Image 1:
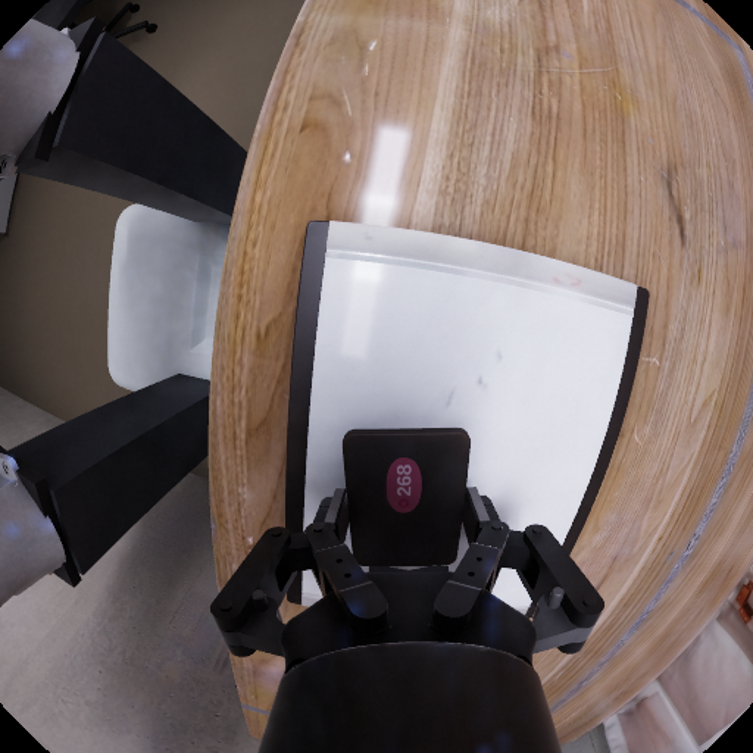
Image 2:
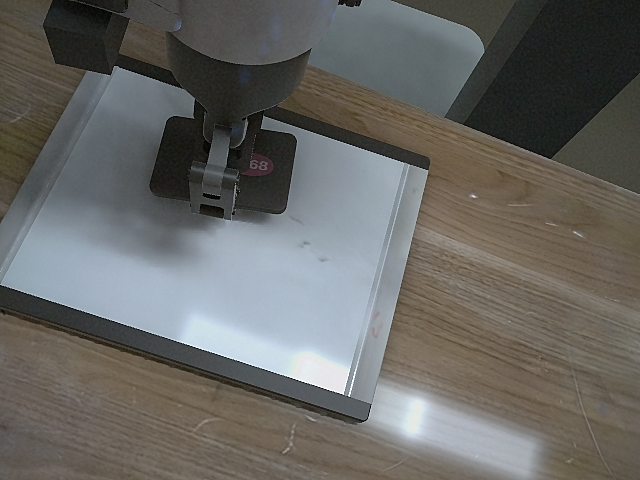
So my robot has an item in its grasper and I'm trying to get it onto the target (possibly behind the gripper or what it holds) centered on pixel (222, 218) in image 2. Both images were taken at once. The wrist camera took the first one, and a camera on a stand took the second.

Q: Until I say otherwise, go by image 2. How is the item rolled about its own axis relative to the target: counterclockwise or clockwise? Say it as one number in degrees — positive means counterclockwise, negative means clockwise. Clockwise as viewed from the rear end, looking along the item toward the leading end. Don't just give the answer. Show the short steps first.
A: Across its leading end, its midline runs from (159, 156) to (291, 176)
Matched to the target, that would run from (162, 147) to (289, 185)
So it's rolled about 9° counterclockwise
Final answer: +9
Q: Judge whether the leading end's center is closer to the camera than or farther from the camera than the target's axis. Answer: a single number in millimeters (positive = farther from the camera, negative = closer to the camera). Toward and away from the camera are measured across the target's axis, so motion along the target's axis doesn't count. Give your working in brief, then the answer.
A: Image 2: leading end at (225, 166), target at (222, 218)
Image 1: leading end at (405, 503), target at (460, 482)
Let g be the gap along the axis, d the offset away from image 2's camera, and s the offset to the right in image 2
s ≈ 2.5 mm
In image 2 it looks 37.6 mm out along the axis: 0.4 g + 0.92 d - 0.01 s = 37.6
In image 1 it looks 1.6 mm out along the axis: 0.54 g - 0.15 d - 0.83 s = 1.6
Solving: g = 16.2 mm, d = 33.8 mm
Final answer: +33.8
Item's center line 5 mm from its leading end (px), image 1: (406, 508)
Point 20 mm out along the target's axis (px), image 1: (466, 499)
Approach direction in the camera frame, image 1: [0.05, -0.22, 0.97]
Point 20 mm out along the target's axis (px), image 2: (221, 206)
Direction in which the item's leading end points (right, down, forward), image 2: [-0.09, 0.39, 0.92]
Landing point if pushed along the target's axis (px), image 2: (225, 176)
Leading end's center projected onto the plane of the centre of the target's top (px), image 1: (405, 489)
